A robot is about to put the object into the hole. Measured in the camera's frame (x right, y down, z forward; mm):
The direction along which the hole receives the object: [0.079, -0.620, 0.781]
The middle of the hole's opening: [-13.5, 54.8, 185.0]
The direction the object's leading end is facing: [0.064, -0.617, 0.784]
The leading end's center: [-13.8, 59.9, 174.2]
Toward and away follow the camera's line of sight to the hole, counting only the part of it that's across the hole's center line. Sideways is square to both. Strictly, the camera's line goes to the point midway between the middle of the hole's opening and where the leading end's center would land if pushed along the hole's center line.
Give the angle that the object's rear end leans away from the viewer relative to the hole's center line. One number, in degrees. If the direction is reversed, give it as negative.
0
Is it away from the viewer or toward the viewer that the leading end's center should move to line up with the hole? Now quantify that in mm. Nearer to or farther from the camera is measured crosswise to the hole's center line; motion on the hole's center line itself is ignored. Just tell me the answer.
2.8 mm away
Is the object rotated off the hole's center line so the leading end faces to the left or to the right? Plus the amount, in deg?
1° left
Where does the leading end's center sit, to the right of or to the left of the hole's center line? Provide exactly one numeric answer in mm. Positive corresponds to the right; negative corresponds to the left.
+0.2
